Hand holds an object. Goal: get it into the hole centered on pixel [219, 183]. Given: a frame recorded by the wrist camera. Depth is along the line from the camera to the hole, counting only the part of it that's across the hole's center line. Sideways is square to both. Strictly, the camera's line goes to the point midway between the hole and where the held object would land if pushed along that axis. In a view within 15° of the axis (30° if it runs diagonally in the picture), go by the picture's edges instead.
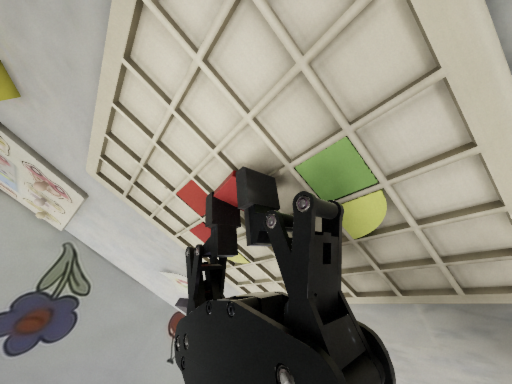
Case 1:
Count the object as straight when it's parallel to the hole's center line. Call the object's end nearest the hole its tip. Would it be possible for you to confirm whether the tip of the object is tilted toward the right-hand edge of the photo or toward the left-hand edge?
It is tilted toward the left-hand edge.

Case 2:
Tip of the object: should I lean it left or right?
Right.

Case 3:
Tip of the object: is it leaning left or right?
Left.

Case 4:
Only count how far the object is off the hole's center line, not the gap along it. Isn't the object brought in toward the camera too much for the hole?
Yes

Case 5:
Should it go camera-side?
No.

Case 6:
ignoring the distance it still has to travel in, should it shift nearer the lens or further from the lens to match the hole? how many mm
further from the lens, 13.9 mm

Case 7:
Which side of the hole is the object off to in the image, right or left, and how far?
Right, 14.1 mm

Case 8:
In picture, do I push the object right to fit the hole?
No

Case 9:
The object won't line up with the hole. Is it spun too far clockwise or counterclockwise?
It's spun 7° too far counterclockwise.

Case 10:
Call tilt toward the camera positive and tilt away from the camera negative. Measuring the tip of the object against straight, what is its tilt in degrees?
+6°

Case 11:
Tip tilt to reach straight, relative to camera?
6° away from the camera.

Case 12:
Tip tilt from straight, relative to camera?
6° toward the camera.
